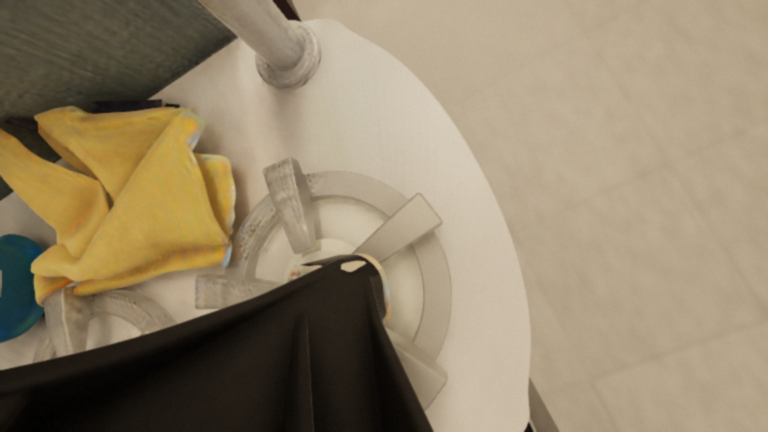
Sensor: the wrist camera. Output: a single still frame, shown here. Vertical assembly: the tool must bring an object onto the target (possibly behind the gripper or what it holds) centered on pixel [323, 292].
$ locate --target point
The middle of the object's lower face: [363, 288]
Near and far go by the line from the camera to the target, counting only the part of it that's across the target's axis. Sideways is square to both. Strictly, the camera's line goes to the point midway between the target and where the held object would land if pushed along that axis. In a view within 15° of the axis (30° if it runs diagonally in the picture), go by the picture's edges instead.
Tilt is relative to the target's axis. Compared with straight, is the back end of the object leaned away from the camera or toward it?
Away from the camera

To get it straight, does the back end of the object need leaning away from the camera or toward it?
Toward the camera

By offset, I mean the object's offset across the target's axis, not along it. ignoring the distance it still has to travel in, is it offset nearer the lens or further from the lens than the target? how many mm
nearer the lens, 29 mm
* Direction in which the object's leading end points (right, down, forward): [0.60, -0.16, 0.78]
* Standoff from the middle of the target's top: 25 mm
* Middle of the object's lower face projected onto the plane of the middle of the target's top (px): [378, 279]
